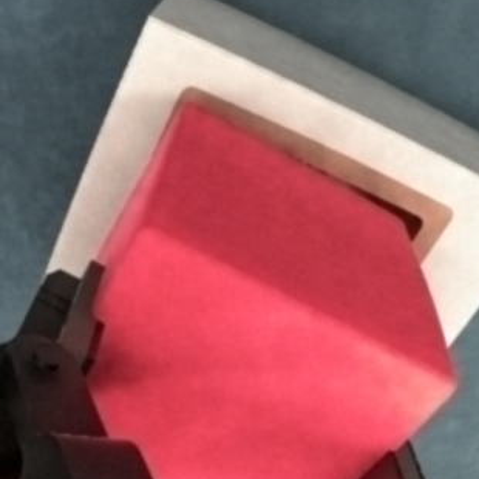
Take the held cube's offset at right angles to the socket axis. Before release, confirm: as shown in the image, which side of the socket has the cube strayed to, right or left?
Left
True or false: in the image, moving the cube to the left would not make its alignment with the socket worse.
False
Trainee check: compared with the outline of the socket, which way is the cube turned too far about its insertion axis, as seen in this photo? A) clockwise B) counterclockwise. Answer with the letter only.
A
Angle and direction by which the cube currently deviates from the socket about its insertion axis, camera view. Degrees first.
5° clockwise
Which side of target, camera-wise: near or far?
Near.
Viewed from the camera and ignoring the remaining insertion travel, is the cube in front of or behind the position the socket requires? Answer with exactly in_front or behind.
in_front
